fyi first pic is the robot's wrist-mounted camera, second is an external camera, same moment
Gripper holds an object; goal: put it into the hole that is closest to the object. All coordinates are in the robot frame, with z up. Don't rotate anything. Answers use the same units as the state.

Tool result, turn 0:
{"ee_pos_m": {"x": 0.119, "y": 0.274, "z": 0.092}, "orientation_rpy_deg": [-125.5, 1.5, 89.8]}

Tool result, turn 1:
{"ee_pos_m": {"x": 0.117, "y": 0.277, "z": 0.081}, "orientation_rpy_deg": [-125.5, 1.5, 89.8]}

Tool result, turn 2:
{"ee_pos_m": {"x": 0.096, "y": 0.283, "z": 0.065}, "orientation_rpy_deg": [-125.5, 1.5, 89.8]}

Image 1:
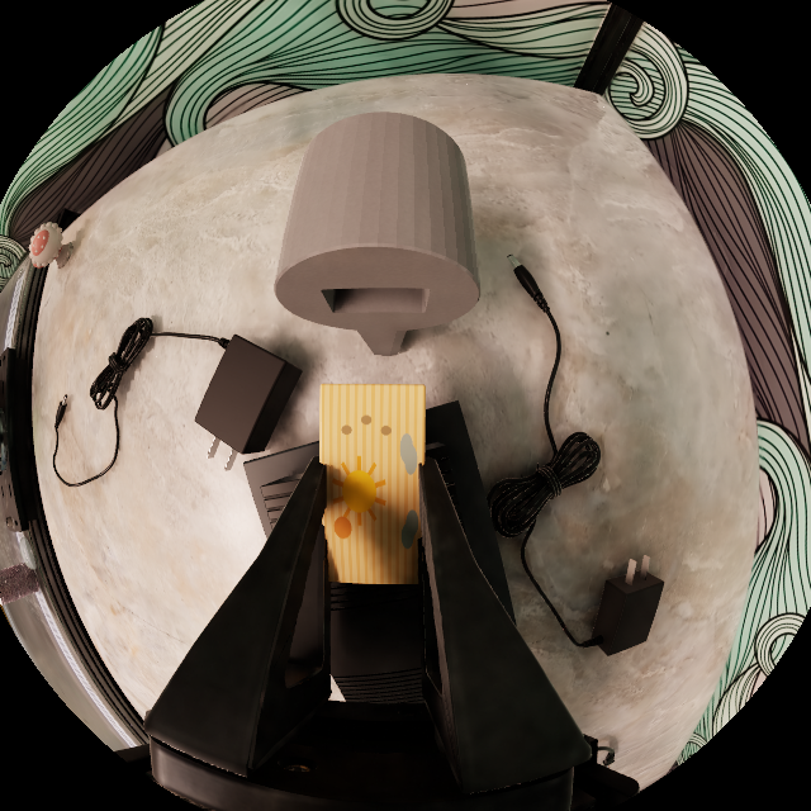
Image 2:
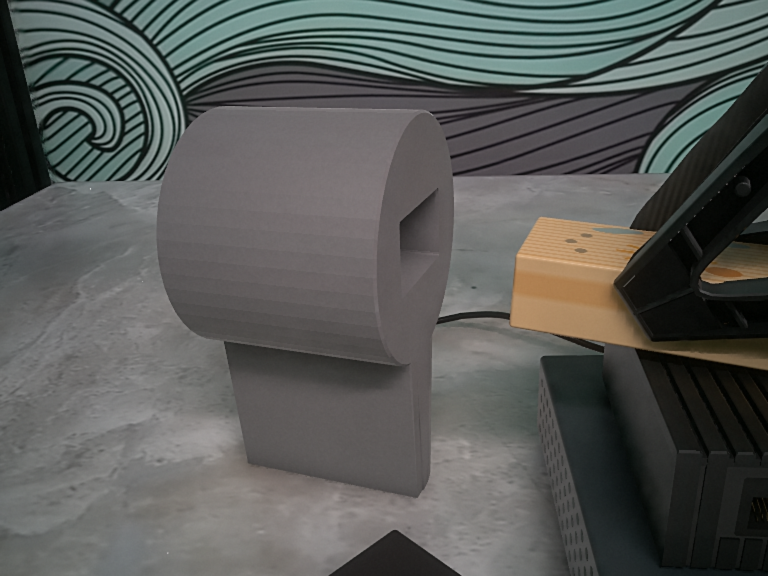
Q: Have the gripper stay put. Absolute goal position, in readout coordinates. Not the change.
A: {"x": 0.096, "y": 0.283, "z": 0.065}
